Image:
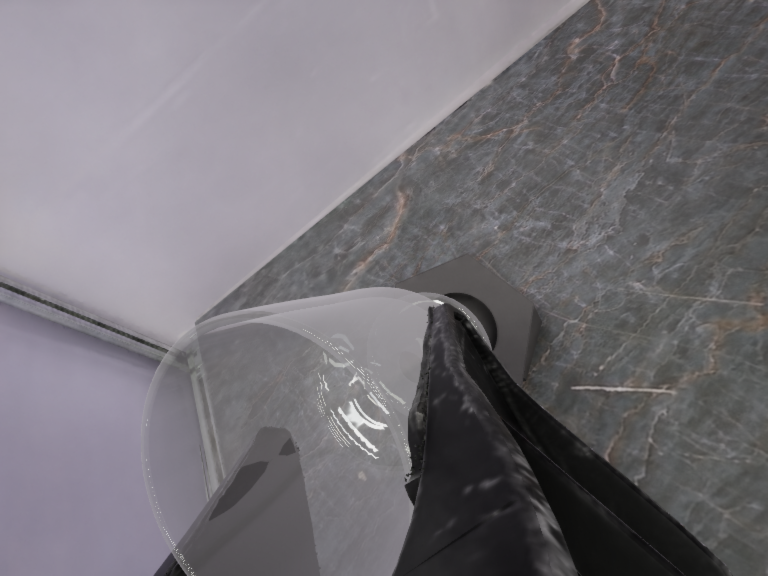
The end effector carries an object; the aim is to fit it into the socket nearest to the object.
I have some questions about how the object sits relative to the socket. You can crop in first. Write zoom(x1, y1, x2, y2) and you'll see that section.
zoom(240, 190, 600, 550)
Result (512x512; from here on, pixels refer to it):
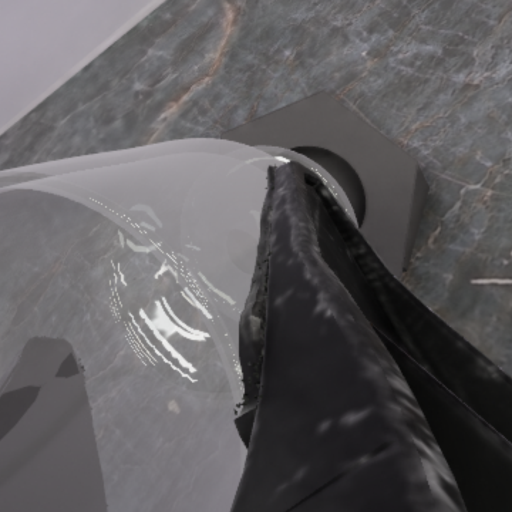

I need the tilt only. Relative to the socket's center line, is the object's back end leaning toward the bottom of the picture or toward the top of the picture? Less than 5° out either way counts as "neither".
neither

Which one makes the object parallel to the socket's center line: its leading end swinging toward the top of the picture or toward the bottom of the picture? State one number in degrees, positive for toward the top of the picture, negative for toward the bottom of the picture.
-4

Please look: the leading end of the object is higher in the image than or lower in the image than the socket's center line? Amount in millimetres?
Higher, 4 mm

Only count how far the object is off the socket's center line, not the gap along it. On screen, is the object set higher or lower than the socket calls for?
higher

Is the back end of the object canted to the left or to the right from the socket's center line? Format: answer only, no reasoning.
Left
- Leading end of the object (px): (267, 236)
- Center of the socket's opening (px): (307, 202)
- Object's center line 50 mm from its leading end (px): (204, 283)
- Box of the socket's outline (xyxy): [252, 146, 365, 258]
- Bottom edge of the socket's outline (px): (307, 258)
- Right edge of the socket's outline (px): (365, 204)

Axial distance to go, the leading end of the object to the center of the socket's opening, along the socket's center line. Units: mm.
Hard to tell when looking along the axis: probably 135 to 170 mm. A side view would settle it.
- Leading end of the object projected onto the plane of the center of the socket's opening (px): (317, 195)
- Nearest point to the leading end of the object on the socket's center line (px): (250, 249)
